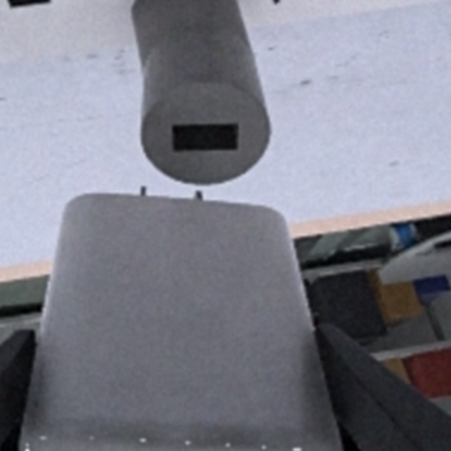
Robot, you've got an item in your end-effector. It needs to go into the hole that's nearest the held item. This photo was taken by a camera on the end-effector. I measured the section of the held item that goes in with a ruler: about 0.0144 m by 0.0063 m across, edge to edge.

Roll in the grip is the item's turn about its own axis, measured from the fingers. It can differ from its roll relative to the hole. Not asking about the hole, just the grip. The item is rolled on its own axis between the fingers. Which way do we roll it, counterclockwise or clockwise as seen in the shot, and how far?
Counterclockwise, 8°

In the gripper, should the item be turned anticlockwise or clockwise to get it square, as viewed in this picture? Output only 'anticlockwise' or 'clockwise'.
anticlockwise

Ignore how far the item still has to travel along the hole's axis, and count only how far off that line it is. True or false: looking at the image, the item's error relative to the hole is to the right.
False

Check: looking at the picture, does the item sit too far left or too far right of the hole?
Too far left

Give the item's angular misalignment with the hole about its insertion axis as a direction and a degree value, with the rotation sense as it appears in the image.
clockwise 9 deg

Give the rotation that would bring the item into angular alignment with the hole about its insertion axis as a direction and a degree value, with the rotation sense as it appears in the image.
anticlockwise 9 deg

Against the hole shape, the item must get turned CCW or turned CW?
CCW

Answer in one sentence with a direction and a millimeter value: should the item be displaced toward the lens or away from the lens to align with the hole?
It should be displaced 4.9 mm toward the lens.

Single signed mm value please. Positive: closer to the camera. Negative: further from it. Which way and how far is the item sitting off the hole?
-4.9

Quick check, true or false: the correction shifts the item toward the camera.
True
